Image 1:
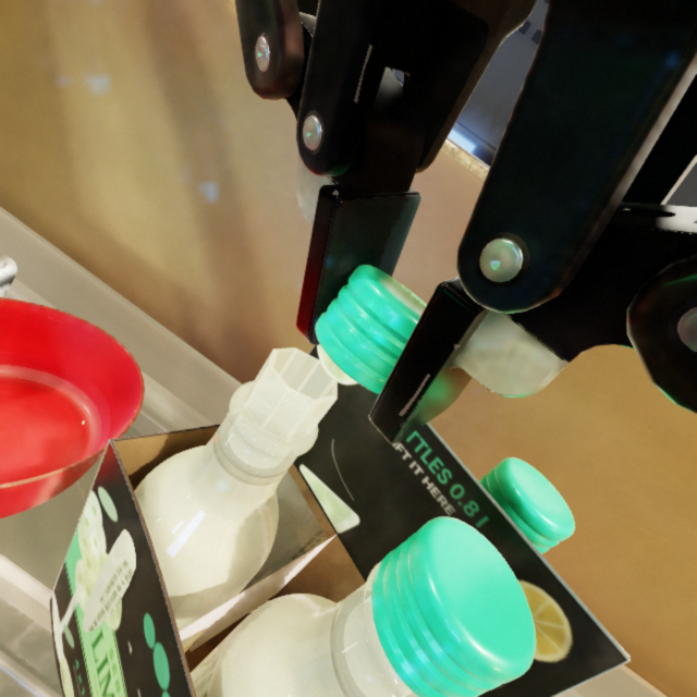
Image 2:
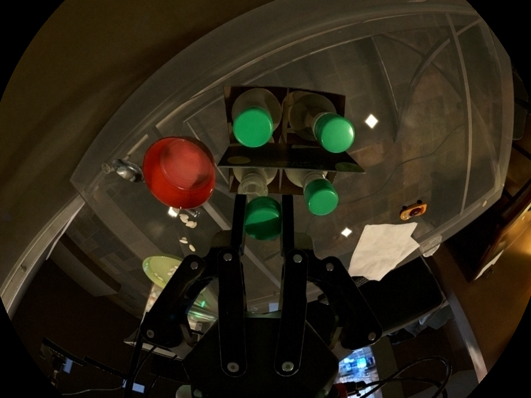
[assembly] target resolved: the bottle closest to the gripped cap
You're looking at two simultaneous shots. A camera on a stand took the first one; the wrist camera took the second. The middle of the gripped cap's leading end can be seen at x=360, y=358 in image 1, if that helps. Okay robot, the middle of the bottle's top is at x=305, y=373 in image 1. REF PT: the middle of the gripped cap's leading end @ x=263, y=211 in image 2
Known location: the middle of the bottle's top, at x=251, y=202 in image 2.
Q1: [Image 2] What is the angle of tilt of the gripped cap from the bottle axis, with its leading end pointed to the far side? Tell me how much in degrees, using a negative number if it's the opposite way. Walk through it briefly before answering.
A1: If it were straight, the gripped cap would be seen about 37° from end-on
It's seen about 32° from end-on
Its back end leans 37 - 32 = 5° to the near side, so its leading end points to the far side
Final answer: 5

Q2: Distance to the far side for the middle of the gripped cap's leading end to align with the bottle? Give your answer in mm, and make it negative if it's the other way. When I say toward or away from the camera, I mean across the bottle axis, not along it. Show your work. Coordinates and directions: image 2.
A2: Image 2: leading end at x=263, y=211, bottle at x=251, y=202
Image 1: leading end at x=360, y=358, bottle at x=305, y=373
Let g be the gap along the axis, d the offset away from image 2's camera, and s the offset to the right in image 2
s ≈ 8.8 mm
In image 2 it looks 5.6 mm out along the axis: 0.57 g + 0.82 d - 0.04 s = 5.6
In image 1 it looks 9.7 mm out along the axis: 0.85 g - 0.43 d - 0.31 s = 9.7
Solving: g = 13.5 mm, d = -2.1 mm
Final answer: 2.1

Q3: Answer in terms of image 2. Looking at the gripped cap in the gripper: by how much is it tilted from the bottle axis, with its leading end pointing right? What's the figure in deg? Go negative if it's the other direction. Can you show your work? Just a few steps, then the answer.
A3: Leading end at x=263, y=211
10 mm back along its center line: x=263, y=219
If it were straight, that would be at x=263, y=220
The difference has a component of 0.1 px left
At about 1.51 px/mm, that's 0.1 / 1.51 = 0.1 mm
Its back end leans asin(0.1 / 10) = 1° that way, so its leading end points right
Final answer: 1

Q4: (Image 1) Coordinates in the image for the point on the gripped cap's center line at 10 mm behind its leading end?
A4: x=387, y=325

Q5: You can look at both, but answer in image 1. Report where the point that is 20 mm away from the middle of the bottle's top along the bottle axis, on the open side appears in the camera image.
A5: x=347, y=311

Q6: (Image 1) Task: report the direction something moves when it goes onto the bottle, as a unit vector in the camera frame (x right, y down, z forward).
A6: [-0.53, 0.74, 0.42]

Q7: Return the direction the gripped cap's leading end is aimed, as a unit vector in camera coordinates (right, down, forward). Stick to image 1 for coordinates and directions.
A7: [-0.58, 0.74, 0.34]

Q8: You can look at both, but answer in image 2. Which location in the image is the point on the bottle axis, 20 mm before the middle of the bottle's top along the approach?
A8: x=250, y=219

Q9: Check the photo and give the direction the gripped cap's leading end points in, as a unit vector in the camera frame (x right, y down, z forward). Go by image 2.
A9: [-0.01, -0.47, 0.88]

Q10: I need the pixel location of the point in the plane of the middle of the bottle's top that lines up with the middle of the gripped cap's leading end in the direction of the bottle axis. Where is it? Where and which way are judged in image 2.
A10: x=263, y=200

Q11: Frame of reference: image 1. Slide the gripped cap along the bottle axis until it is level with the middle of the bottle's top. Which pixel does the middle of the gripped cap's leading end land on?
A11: x=329, y=399
